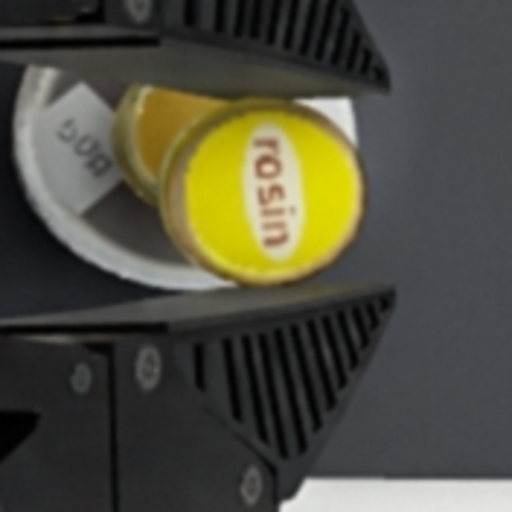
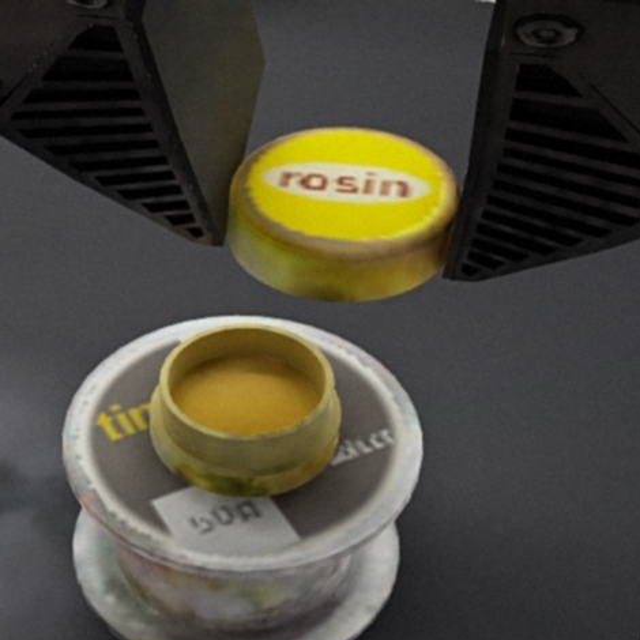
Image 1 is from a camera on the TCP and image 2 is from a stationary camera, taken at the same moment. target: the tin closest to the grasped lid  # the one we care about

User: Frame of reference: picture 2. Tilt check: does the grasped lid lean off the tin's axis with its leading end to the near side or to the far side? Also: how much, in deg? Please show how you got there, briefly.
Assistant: If it were straight, the grasped lid would be seen about 53° from end-on
It's seen about 54° from end-on
Its tail end leans 54 - 53 = 1° to the far side, so its leading end points to the near side
=> 1° to the near side
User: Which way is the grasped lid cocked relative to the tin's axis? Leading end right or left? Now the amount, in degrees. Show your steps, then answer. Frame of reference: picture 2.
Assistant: Leading end at [337, 233]
10 mm back along its center line: [346, 170]
If it were straight, that would be at [345, 171]
The difference has a component of 1.0 px right
At about 7.83 px/mm, that's 1.0 / 7.83 = 0.1 mm
Its tail end leans asin(0.1 / 10) = 1° that way, so its leading end points left
=> 1° left
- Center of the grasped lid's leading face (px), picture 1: [261, 192]
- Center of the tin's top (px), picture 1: [213, 135]
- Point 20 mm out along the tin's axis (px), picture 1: [233, 127]
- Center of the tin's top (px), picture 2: [245, 378]
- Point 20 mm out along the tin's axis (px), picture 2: [251, 276]
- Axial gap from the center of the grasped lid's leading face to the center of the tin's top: 27.4 mm
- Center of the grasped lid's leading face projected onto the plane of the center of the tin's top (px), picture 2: [320, 379]
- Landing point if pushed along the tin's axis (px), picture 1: [231, 196]
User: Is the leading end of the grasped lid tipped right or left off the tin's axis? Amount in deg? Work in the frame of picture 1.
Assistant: 1° left
